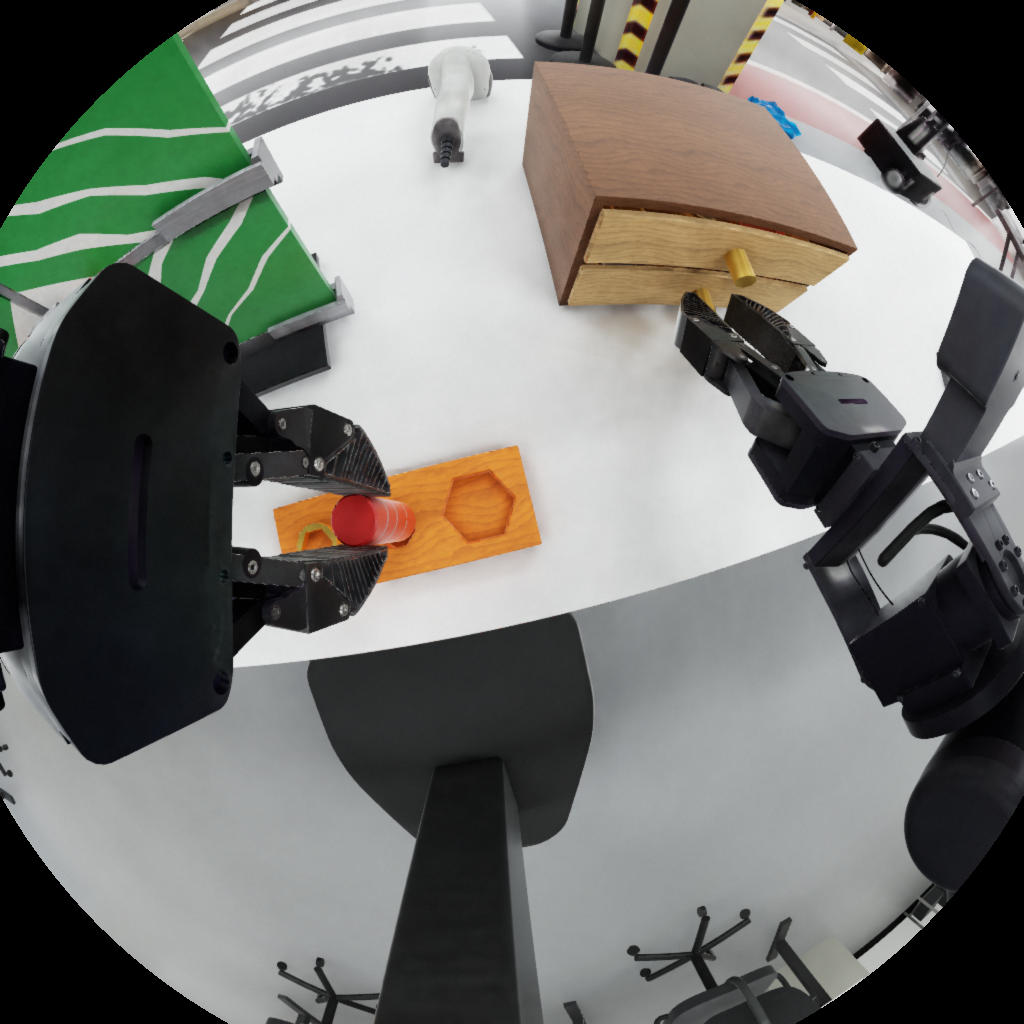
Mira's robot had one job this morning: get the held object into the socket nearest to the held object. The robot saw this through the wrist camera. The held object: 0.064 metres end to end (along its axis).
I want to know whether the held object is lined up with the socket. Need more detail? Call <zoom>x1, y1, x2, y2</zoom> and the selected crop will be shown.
<zoom>300, 440, 450, 590</zoom>
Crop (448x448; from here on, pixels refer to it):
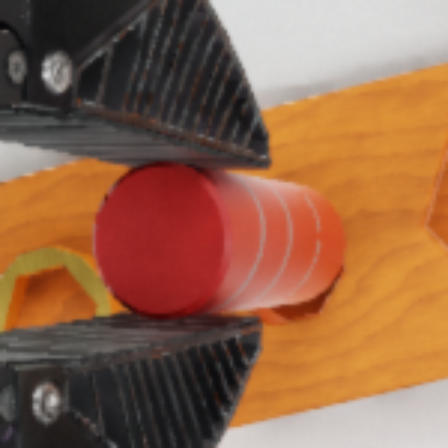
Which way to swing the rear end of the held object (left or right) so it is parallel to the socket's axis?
Right
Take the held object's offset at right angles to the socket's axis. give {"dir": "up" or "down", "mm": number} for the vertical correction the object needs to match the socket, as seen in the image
{"dir": "down", "mm": 4}
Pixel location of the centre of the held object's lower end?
(289, 243)
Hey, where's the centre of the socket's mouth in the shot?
(281, 260)
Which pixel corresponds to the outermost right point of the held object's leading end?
(346, 243)
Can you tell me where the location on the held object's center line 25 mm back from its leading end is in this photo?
(246, 242)
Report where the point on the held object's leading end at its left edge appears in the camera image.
(234, 243)
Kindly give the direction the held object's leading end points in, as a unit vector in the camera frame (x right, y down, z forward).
[0.04, 0.03, 1.00]
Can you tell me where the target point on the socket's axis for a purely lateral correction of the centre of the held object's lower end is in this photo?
(262, 261)
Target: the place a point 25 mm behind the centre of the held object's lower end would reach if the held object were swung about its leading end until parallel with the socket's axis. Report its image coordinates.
(259, 242)
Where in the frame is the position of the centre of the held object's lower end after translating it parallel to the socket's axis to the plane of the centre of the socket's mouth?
(307, 244)
